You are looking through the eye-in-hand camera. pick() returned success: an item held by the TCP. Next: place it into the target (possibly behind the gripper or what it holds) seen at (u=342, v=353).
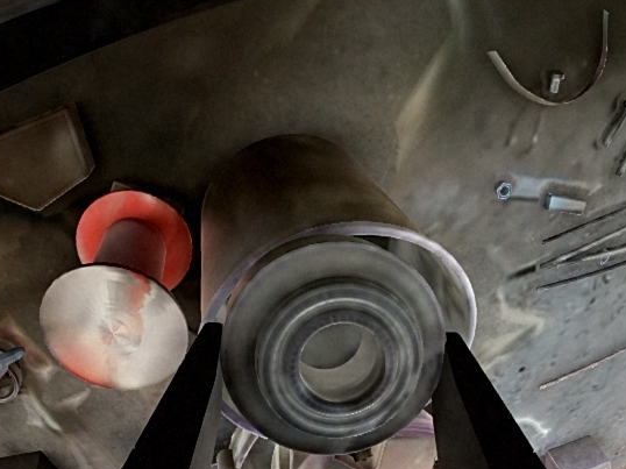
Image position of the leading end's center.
(326,335)
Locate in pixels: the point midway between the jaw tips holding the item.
(323,339)
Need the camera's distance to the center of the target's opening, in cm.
15.7 cm
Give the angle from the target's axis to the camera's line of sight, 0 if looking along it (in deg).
43
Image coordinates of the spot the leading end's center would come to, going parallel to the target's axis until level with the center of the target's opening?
(311,290)
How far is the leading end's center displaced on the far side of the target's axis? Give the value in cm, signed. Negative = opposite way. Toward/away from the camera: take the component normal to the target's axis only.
-2.59
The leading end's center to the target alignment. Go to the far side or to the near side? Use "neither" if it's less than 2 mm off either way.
Far side
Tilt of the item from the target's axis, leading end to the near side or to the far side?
Far side
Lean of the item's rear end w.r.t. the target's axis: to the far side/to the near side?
Near side
